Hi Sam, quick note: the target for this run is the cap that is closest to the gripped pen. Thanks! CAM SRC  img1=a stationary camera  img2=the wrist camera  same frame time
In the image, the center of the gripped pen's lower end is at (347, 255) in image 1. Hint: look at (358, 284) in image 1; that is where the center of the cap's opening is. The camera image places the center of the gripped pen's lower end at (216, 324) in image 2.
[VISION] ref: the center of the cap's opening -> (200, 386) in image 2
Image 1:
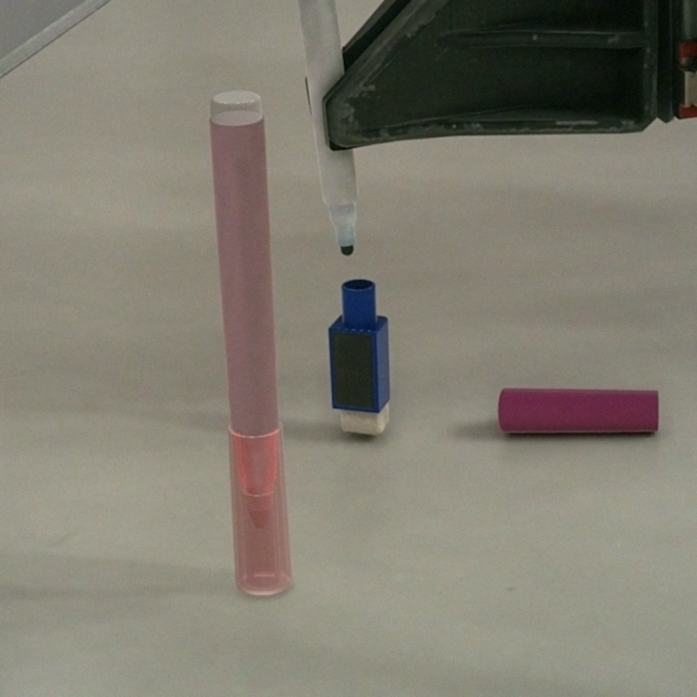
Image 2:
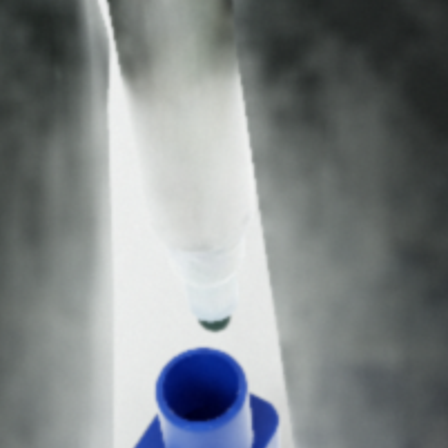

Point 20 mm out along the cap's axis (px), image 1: (355, 211)
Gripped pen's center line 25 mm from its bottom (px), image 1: (336, 165)
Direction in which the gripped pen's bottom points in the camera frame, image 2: [0.06, 0.75, 0.66]
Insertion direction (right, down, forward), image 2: [0.04, 0.70, 0.72]
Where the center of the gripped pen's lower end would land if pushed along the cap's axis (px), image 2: (221, 367)
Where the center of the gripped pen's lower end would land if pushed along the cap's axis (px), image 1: (349, 282)
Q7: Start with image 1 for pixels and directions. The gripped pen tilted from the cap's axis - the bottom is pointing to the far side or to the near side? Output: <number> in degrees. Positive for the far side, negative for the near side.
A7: 2
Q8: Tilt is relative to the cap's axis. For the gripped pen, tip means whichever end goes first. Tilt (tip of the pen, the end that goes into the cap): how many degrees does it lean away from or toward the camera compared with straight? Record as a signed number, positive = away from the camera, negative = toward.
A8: 2°
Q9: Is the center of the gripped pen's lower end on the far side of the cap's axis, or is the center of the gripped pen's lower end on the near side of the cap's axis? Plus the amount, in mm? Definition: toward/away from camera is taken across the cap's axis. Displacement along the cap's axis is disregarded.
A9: Far side, 1.6 mm
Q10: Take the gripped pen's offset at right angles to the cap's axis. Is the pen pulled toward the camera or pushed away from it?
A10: pushed
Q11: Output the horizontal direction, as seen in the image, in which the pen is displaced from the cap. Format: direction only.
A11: left
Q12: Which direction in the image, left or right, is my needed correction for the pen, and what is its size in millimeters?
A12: Right, 2.4 mm
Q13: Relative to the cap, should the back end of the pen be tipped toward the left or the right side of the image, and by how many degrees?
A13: Toward the right side, 4 degrees
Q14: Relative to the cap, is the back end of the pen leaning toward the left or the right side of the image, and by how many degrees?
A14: Toward the left side, 4 degrees
